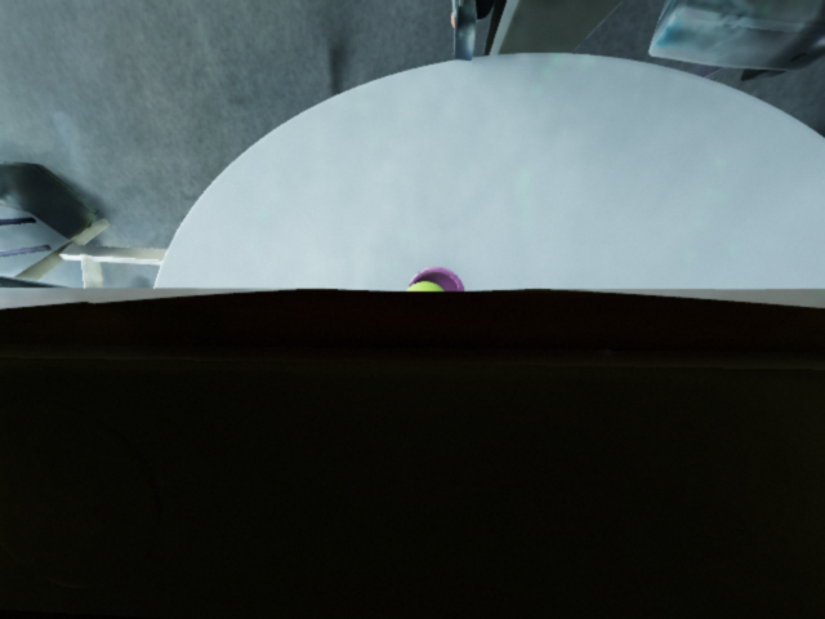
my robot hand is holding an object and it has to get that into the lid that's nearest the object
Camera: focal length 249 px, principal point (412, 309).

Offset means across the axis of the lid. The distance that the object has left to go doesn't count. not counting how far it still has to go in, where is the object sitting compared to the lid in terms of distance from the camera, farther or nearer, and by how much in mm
farther, 4.9 mm
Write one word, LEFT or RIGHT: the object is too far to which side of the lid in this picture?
LEFT
